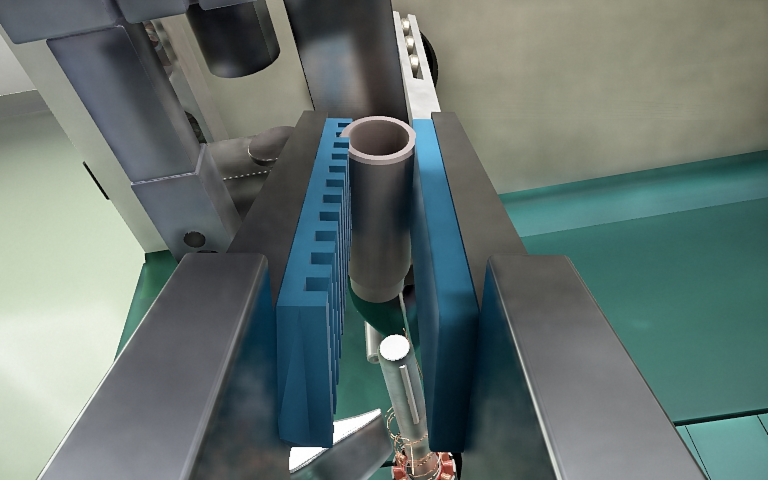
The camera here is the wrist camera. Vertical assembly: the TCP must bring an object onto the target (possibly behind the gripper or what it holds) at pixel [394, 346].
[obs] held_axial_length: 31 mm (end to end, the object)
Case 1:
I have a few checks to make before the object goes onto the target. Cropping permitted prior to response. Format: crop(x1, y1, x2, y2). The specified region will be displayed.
crop(210, 150, 530, 470)
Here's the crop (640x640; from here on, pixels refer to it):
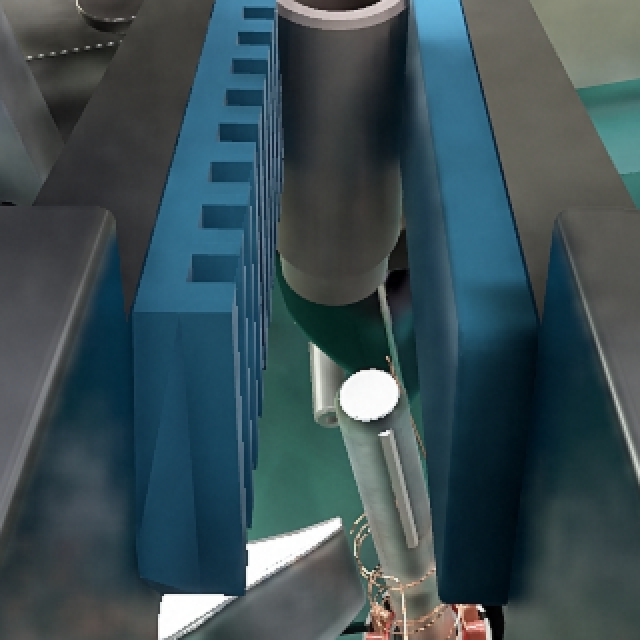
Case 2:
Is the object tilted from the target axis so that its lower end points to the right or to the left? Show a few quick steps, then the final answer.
Lower end at x=334, y=264
20 mm back along its center line: x=336, y=90
If it were straight, that would be at x=291, y=93
The difference has a component of 43.9 px to the right
At about 13.36 px/mm, that's 43.9 / 13.36 = 3.3 mm
Its rear end leans asin(3.3 / 20) = 9° that way, so its lower end points to the left
Final answer: Left
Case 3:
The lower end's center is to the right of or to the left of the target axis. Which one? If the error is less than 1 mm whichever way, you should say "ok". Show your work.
Lower end at x=334, y=264, target at x=368, y=393
Gap along the axis ≈ 20.7 mm
Pushed straight on, it lands at x=367, y=396
Its miss has a component of 1.4 px to the left
Scale that way ≈ 9.99 px/mm
Offset = 1.4 / 9.99 = 0.1 mm
Final answer: ok
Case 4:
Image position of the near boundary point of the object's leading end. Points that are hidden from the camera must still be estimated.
x=344, y=305
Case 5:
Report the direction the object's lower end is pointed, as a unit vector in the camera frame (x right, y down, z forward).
[-0.01, 0.70, 0.71]
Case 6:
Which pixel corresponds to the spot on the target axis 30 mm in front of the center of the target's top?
x=316, y=187
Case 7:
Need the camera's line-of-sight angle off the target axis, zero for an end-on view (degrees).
35°
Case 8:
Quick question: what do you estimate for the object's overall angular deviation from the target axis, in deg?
10°
